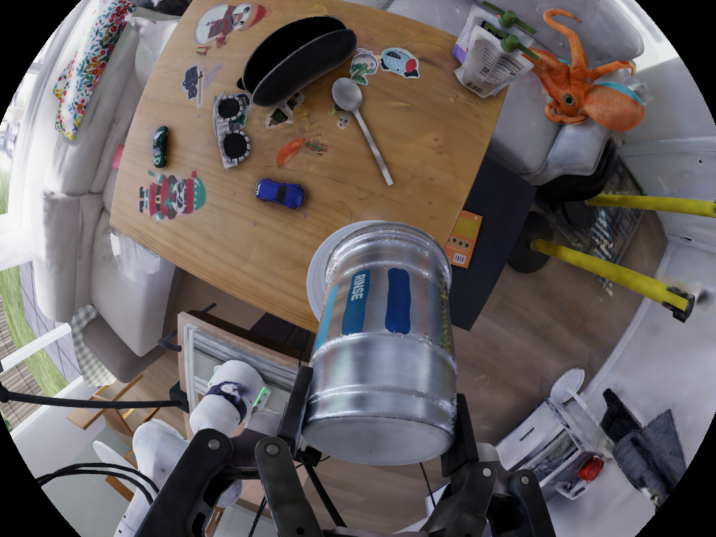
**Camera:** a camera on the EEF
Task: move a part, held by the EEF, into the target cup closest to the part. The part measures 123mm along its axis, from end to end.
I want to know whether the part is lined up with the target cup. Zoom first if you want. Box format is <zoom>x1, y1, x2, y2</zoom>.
<zoom>160, 110, 550, 500</zoom>
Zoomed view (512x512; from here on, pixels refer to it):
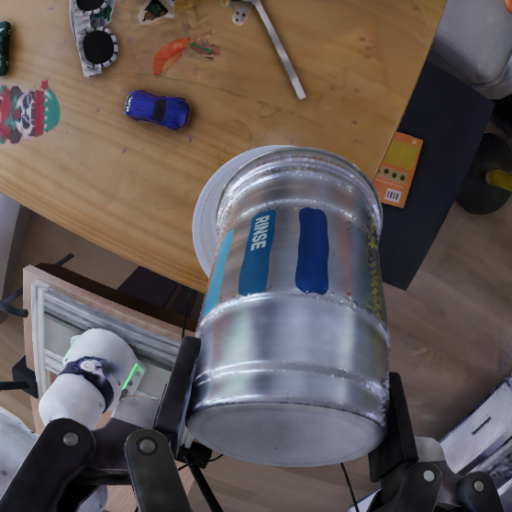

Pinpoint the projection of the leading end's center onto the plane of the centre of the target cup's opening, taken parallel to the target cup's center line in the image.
(297, 213)

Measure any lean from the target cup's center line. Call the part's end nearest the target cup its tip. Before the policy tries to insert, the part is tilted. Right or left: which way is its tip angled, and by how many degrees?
Right, 5 degrees

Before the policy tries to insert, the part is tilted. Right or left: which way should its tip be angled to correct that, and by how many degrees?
Left, 5 degrees

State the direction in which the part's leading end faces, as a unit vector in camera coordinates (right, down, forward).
[0.11, -0.54, 0.84]

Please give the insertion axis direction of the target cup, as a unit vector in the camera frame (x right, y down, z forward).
[0.06, -0.24, 0.97]

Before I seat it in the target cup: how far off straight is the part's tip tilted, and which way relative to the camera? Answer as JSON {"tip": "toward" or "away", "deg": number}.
{"tip": "toward", "deg": 18}

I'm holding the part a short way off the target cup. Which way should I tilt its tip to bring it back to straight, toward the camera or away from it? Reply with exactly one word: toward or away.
away

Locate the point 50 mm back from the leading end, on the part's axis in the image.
(296, 287)

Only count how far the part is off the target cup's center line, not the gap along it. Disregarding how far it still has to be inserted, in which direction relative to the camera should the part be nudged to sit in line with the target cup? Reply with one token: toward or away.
away

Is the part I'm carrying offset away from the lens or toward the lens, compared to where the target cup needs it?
It's offset toward the lens.

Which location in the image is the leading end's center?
(298, 224)

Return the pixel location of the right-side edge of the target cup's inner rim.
(365, 230)

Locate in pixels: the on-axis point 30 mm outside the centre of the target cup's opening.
(280, 253)

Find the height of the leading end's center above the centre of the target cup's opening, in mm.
23.3 mm

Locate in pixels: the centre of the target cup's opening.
(280, 236)
